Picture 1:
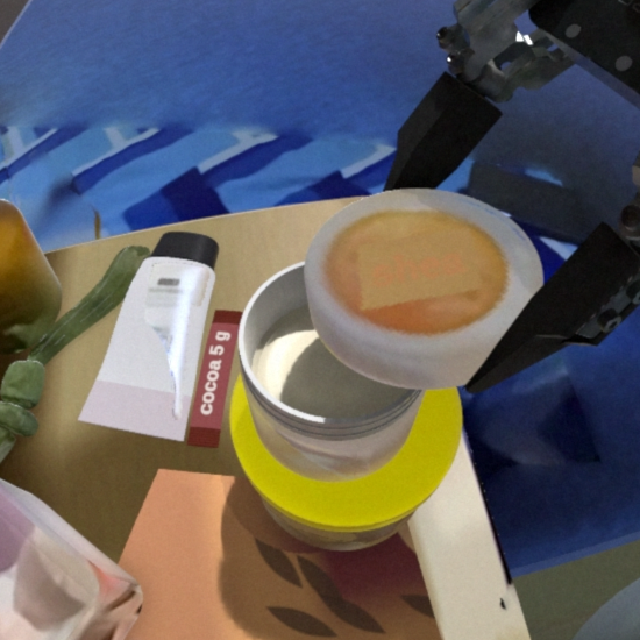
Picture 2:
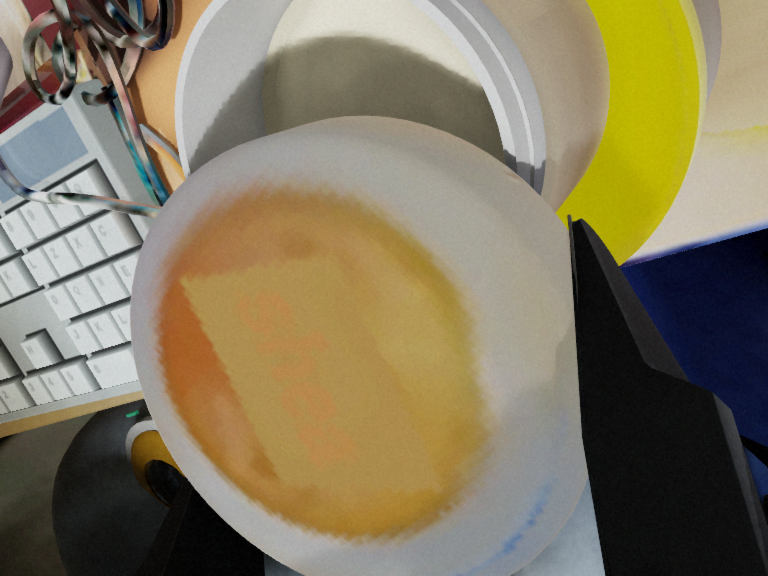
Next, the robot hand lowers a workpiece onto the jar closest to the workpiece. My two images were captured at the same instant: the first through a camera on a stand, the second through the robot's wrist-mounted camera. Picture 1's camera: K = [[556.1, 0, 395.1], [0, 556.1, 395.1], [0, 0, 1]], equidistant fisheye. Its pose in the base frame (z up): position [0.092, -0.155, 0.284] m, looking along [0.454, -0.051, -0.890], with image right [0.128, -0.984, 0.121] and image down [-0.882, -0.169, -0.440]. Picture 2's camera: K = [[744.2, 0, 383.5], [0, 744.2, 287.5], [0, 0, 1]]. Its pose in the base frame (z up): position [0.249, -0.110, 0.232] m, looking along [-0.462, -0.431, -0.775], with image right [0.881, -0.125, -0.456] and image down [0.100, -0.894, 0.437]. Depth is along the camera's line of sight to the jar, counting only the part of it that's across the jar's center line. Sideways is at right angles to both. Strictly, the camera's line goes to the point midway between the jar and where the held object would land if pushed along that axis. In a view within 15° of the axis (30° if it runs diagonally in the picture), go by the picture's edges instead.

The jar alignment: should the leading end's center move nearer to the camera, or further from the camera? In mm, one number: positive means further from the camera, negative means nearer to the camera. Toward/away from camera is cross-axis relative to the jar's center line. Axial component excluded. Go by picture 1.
-11.1
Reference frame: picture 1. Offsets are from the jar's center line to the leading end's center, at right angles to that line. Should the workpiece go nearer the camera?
Yes
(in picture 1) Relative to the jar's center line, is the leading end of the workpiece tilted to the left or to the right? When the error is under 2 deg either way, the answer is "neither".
right
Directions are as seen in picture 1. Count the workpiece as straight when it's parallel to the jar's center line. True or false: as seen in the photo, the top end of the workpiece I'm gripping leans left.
True
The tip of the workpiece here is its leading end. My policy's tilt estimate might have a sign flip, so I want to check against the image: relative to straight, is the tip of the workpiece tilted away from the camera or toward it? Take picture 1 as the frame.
The tip is tilted toward the camera.
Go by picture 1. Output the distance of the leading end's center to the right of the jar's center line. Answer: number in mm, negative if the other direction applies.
24.0
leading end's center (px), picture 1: (422, 295)
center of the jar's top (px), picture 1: (337, 332)
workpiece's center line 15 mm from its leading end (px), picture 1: (424, 260)
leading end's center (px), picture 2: (377, 345)
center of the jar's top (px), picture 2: (329, 169)
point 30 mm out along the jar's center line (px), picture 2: (207, 243)
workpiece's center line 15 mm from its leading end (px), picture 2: (333, 389)
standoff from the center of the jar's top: 11.4 mm
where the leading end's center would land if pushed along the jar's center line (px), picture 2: (410, 310)
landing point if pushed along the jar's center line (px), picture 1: (416, 316)
